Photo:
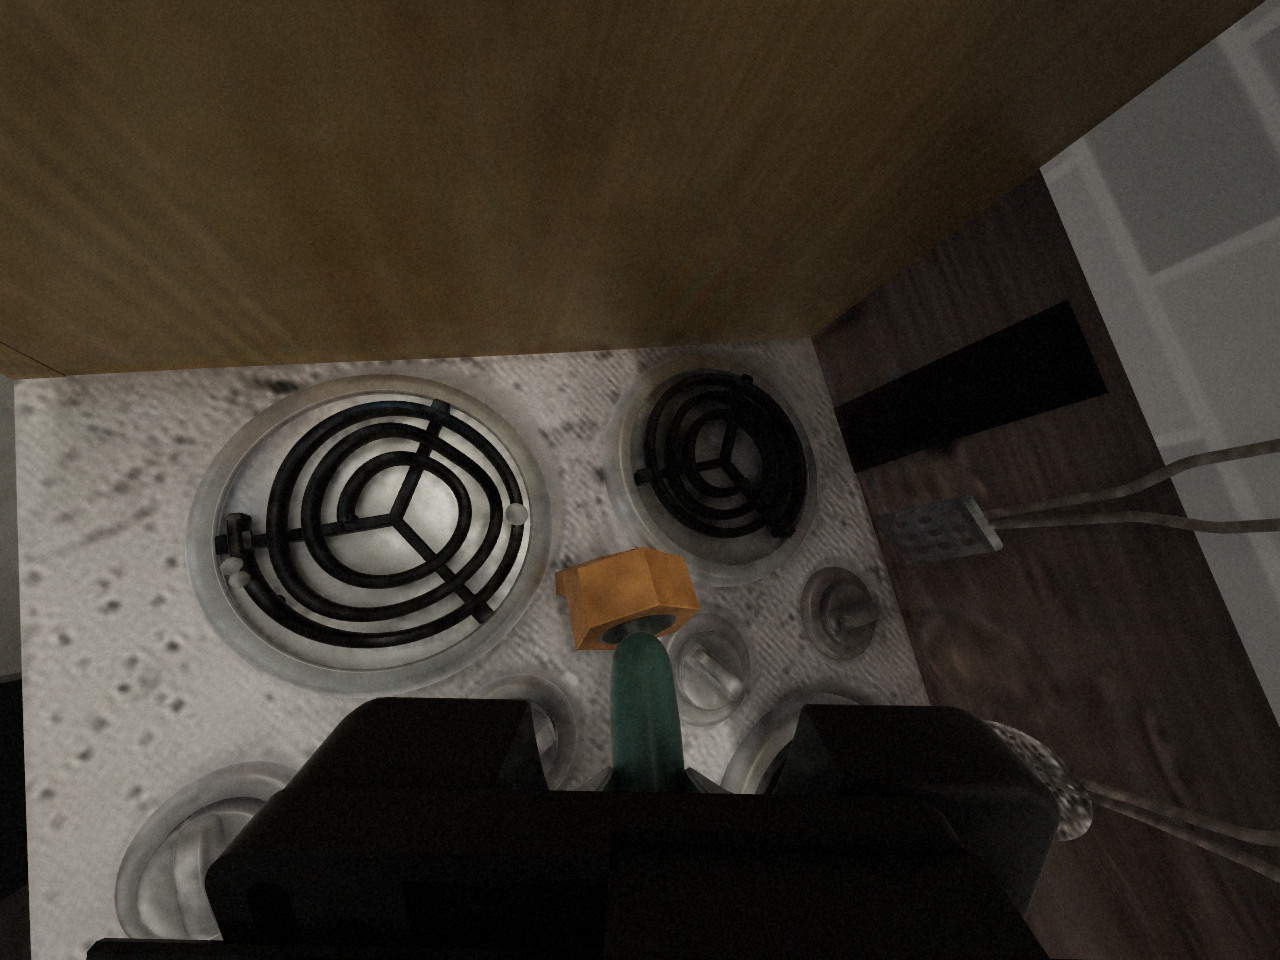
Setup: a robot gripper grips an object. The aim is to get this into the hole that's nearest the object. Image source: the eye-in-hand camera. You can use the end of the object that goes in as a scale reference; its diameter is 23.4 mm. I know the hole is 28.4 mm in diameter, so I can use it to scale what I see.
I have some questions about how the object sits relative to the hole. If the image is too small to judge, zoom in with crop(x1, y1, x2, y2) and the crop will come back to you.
crop(510, 550, 770, 810)
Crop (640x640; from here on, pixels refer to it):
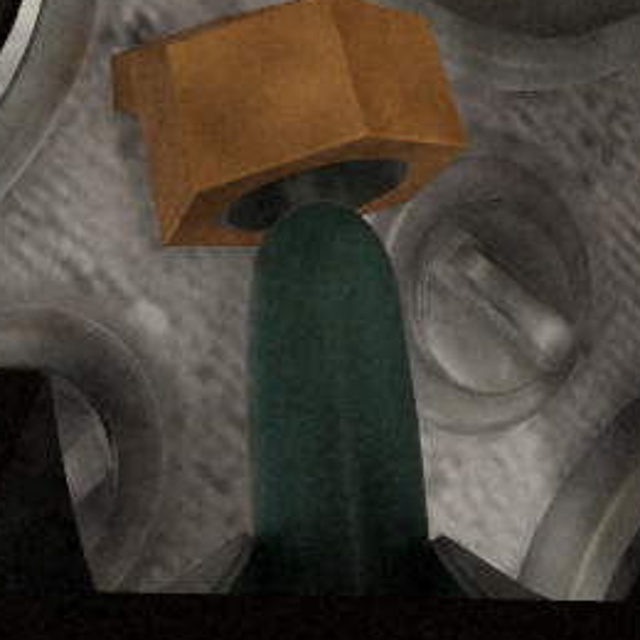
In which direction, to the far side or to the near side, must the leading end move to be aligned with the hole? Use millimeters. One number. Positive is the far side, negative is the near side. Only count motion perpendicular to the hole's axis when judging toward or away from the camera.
-0.2
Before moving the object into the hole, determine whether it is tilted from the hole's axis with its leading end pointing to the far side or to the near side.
far side
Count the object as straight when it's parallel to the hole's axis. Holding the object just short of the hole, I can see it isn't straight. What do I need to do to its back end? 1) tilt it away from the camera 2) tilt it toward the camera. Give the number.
1
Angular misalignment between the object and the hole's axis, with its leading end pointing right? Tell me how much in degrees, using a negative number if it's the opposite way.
10
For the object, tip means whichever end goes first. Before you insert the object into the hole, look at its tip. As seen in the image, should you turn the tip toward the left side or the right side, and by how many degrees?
The left side, 10 degrees
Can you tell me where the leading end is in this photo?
(315, 203)
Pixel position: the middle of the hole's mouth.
(314, 197)
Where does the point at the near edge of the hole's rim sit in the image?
(308, 172)
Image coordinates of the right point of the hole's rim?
(401, 172)
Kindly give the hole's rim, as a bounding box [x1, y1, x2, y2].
[226, 162, 399, 229]
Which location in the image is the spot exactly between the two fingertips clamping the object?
(337, 565)
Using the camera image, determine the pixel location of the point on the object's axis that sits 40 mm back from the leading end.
(339, 500)
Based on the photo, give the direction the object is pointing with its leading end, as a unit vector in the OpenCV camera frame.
[-0.08, -0.77, 0.63]
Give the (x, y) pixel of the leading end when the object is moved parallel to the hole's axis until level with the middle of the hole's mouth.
(314, 197)
